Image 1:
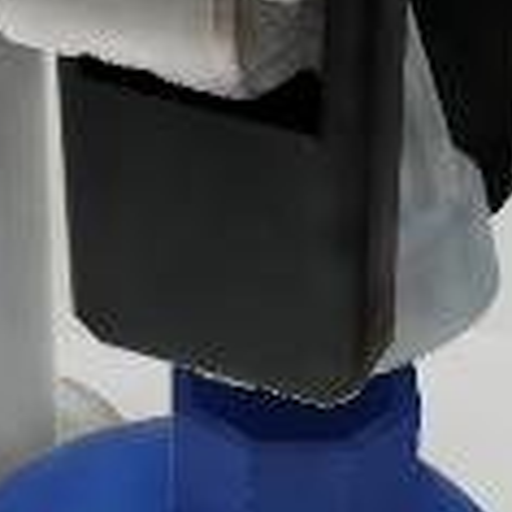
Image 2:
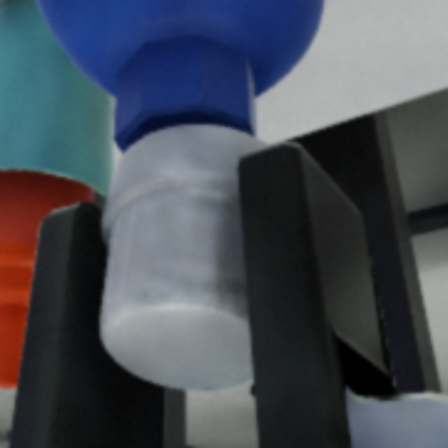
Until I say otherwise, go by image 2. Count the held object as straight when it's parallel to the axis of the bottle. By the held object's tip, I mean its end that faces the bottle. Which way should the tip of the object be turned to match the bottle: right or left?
Left

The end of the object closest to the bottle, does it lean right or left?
It leans right.

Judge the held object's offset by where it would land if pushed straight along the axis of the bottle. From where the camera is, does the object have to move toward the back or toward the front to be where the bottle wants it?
front

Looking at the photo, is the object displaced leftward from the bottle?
No

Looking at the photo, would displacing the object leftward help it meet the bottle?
Yes

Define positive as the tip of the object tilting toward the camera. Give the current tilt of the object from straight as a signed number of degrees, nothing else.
-16

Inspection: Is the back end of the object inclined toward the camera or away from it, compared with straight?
The back end is inclined 16° toward the camera.

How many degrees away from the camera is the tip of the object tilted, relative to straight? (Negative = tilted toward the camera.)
16°
